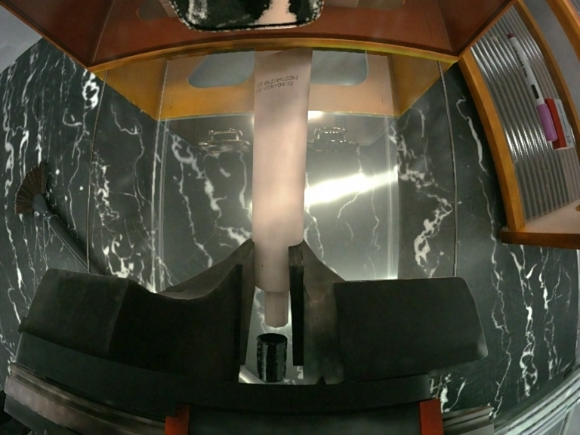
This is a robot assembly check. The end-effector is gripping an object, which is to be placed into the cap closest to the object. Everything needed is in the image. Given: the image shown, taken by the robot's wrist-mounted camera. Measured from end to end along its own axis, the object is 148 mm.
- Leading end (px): (276, 322)
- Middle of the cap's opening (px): (272, 338)
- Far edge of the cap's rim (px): (272, 333)
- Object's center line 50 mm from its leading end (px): (277, 234)
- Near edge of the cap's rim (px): (271, 343)
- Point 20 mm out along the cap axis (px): (272, 304)
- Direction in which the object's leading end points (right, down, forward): [-0.02, 0.99, 0.11]
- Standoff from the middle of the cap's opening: 8.9 mm
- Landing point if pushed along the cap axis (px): (276, 337)
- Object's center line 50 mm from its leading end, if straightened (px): (278, 232)
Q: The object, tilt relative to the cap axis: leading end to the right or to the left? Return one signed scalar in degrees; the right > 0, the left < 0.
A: +1
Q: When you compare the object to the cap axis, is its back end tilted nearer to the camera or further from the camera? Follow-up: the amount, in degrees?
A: Nearer, 9°
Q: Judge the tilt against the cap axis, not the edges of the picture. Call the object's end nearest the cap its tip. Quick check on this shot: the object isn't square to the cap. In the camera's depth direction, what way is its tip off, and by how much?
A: Away from the camera, 9°
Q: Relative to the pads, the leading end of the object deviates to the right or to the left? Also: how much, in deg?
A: Left, 1°
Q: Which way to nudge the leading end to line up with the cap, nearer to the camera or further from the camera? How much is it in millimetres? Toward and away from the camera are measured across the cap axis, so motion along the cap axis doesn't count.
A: Nearer, 2.0 mm
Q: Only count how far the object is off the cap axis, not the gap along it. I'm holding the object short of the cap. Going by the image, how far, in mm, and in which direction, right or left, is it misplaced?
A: 2.2 mm, right
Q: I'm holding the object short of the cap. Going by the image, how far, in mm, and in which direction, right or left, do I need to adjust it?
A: 2.2 mm, left
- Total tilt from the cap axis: 9°
